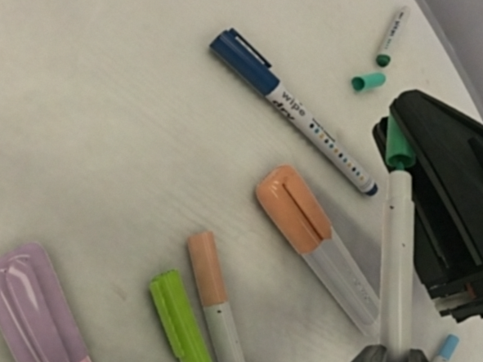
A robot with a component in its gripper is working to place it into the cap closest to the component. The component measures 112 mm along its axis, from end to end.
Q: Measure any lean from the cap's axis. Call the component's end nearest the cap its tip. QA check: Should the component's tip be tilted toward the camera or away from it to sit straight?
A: The tip should be tilted 3° away from the camera.
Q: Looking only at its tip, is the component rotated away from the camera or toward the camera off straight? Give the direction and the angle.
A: Toward the camera, 3°
